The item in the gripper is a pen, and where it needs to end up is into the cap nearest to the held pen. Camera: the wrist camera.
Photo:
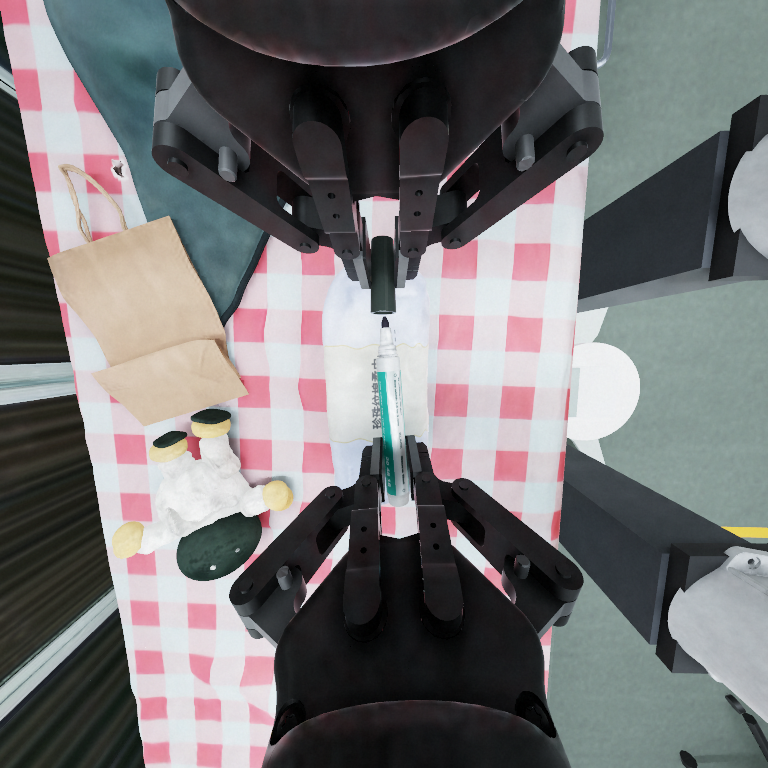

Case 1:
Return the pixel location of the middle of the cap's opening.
[383, 313]
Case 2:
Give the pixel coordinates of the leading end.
[384, 316]
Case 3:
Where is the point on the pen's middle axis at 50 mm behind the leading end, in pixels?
[390, 392]
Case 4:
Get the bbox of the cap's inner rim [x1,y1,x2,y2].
[373, 311, 393, 314]
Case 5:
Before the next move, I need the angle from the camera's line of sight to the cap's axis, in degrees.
83°
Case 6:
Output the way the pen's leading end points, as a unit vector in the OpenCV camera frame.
[-0.08, -0.99, -0.10]
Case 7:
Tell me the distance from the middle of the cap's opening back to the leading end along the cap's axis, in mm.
1 mm
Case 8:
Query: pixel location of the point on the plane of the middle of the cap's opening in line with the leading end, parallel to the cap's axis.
[384, 314]
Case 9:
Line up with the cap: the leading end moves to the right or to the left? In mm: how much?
left, 1 mm
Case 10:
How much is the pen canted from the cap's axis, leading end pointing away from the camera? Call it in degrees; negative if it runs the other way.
2
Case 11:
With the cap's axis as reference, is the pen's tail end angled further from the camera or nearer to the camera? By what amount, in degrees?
nearer, 2°
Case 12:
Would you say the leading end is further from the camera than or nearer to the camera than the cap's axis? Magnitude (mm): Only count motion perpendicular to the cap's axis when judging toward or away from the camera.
Can't tell exactly from this view: somewhere between 7 mm nearer and 13 mm further. I'd look again from closer, or from another side.
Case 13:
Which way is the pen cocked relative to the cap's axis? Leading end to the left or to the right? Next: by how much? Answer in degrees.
left, 4°
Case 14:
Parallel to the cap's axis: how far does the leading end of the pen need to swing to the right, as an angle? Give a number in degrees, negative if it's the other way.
4
